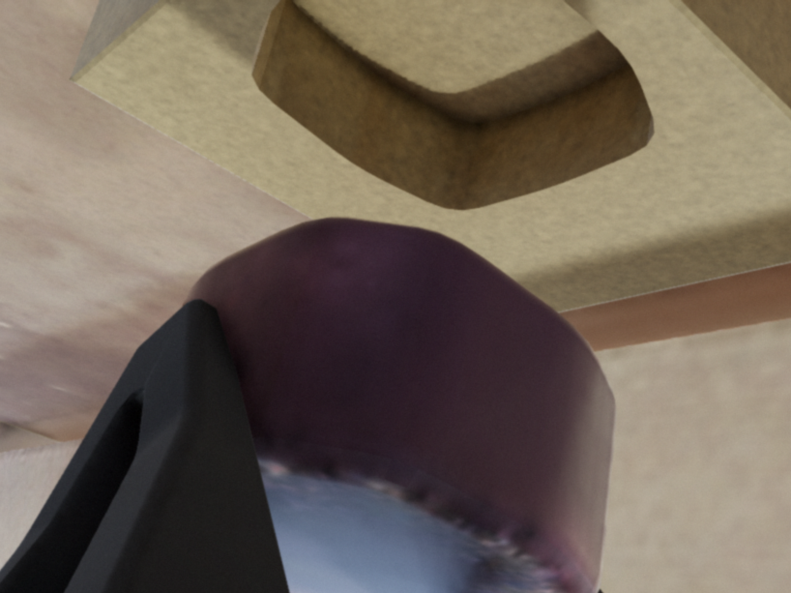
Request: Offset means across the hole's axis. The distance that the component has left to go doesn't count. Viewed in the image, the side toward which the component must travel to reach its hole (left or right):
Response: Left
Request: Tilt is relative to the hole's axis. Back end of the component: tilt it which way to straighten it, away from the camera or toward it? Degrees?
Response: Away from the camera, 10°
